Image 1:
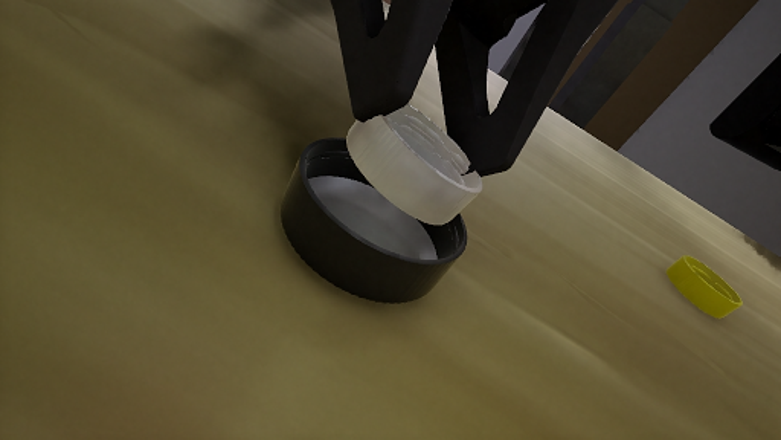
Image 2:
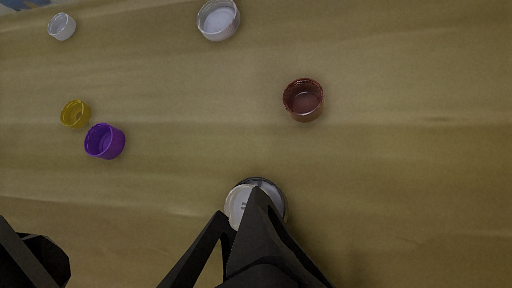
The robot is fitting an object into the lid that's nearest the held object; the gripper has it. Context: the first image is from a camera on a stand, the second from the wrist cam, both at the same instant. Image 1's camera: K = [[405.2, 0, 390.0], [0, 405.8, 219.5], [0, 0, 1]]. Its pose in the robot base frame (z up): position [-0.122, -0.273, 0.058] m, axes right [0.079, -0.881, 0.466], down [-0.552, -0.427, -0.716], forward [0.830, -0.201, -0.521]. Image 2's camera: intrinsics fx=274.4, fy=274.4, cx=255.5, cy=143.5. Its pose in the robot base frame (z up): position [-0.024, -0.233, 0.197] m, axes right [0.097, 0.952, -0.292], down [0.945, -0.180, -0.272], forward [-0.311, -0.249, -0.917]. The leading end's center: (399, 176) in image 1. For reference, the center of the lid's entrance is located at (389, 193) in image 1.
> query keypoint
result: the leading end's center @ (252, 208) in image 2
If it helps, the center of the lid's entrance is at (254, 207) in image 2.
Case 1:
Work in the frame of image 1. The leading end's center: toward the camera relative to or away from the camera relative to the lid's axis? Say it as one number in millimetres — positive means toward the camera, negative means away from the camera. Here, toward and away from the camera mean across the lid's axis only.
0
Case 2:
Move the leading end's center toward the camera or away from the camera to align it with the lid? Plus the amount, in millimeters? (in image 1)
0 mm
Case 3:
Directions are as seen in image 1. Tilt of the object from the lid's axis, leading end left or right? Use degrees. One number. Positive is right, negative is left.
-9
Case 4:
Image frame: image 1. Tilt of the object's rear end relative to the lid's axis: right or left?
Right
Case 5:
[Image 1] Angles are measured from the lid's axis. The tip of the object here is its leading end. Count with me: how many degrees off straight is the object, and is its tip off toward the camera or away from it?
4 degrees, toward the camera.
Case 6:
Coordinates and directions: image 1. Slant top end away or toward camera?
toward
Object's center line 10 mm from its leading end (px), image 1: (428, 143)
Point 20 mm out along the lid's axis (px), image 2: (244, 206)
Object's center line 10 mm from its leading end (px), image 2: (244, 208)
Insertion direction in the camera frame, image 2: [0.29, 0.27, 0.92]
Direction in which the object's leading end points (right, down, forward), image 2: [0.45, 0.19, 0.87]
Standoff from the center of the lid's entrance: 5 mm
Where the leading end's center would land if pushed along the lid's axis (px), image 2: (254, 208)
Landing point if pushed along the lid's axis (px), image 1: (389, 192)
